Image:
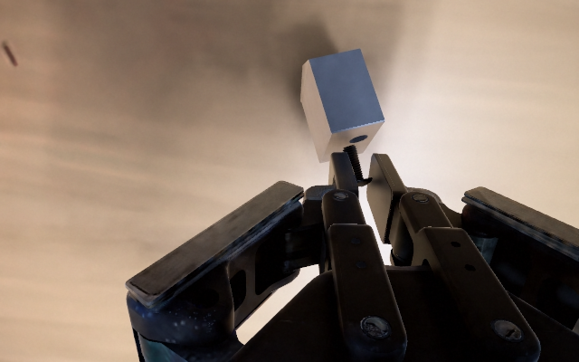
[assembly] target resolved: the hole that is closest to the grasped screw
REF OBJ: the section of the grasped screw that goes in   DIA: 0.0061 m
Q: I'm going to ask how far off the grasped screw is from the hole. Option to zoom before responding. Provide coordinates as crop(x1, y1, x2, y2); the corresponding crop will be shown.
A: crop(300, 100, 400, 200)
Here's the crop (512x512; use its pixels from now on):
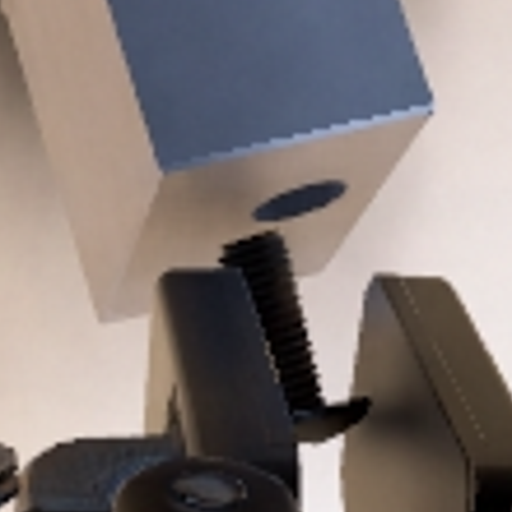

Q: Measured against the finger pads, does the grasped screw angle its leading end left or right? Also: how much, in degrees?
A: 15 degrees left

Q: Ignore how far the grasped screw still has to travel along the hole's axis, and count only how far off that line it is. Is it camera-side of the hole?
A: Yes.

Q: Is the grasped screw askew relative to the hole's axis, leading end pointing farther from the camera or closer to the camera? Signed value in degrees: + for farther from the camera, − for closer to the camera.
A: -12

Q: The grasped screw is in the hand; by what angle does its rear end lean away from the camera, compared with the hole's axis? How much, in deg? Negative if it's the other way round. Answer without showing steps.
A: 12

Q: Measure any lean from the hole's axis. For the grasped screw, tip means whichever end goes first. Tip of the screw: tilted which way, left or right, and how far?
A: 4° to the right
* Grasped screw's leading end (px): [248, 236]
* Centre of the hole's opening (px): [299, 201]
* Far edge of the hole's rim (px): [303, 214]
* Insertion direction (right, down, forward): [-0.26, -0.94, 0.23]
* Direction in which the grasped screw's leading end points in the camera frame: [-0.23, -0.97, 0.01]
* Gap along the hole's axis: 3.1 mm
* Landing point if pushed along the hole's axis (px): [237, 203]
